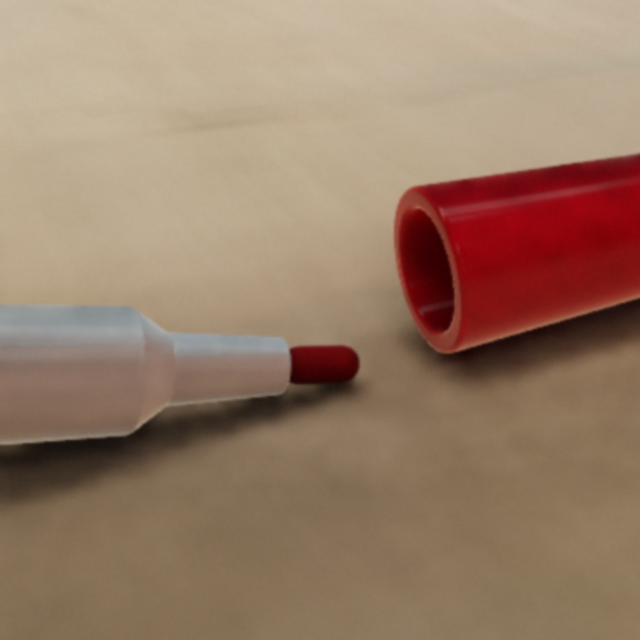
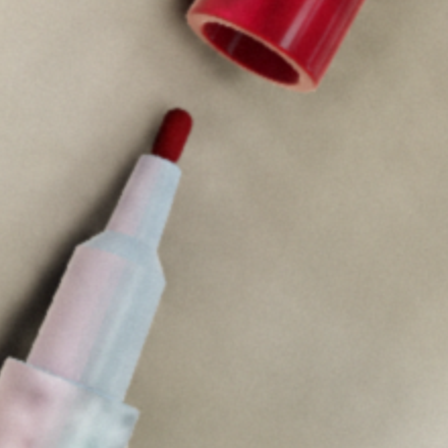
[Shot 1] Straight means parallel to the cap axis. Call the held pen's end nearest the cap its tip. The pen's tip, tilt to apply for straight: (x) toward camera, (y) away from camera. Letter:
x
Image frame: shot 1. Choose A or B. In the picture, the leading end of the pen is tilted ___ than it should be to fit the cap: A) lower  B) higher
A
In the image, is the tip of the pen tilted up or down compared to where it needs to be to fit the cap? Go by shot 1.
down
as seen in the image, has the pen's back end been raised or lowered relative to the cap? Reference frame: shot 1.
it's been raised.
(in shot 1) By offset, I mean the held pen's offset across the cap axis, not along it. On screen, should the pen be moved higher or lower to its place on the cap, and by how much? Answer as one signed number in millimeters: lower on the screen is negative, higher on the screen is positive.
+7 mm
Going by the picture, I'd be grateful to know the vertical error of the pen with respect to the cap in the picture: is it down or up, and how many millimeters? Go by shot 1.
Down, 7 mm
